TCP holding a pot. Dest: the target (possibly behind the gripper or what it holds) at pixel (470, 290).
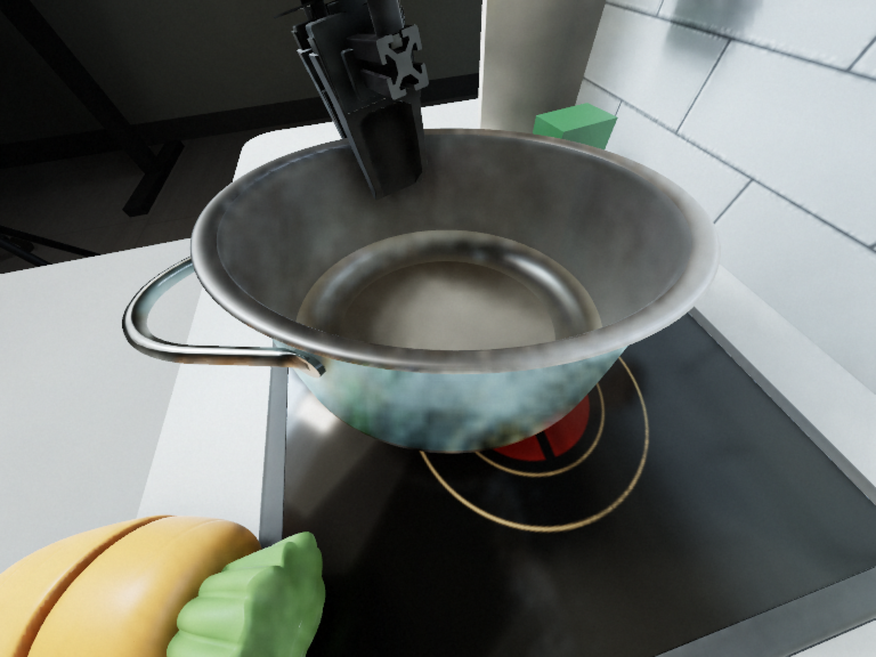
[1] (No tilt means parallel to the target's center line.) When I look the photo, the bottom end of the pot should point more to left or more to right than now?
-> right
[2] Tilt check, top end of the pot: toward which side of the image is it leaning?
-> Right
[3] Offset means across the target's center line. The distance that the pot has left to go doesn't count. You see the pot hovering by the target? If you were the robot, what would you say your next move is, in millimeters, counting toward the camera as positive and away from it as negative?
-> -30.9 mm
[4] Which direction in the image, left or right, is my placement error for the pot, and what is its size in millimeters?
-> Left, 10.5 mm
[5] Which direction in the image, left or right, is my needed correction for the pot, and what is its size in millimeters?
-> Right, 10.5 mm
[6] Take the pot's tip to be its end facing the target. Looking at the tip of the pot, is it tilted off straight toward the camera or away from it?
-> Toward
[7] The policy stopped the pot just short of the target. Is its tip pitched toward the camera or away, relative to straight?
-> Its tip is pitched toward the camera.
